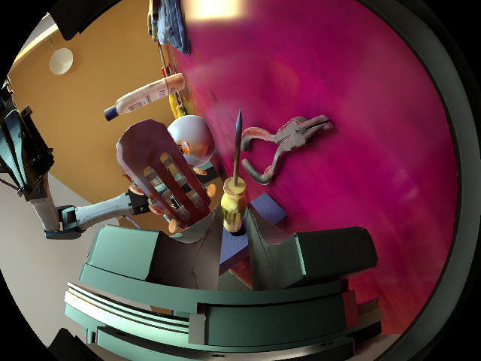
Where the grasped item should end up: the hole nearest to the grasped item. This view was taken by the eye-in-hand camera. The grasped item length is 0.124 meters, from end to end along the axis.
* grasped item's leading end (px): x=232, y=224
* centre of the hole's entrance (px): x=238, y=227
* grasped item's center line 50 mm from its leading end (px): x=234, y=198
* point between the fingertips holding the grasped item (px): x=234, y=201
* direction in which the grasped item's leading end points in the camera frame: [-0.06, 0.61, 0.79]
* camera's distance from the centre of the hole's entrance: 18.1 cm
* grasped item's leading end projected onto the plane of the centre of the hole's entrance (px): x=233, y=227
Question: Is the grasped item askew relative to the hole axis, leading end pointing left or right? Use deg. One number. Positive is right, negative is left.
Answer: -7
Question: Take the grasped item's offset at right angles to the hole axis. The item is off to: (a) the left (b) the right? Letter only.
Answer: a
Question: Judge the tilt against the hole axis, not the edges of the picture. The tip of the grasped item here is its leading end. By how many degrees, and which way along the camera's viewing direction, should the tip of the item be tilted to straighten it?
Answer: 3° toward the camera
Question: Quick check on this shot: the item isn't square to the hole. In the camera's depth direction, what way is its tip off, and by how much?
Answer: Away from the camera, 3°
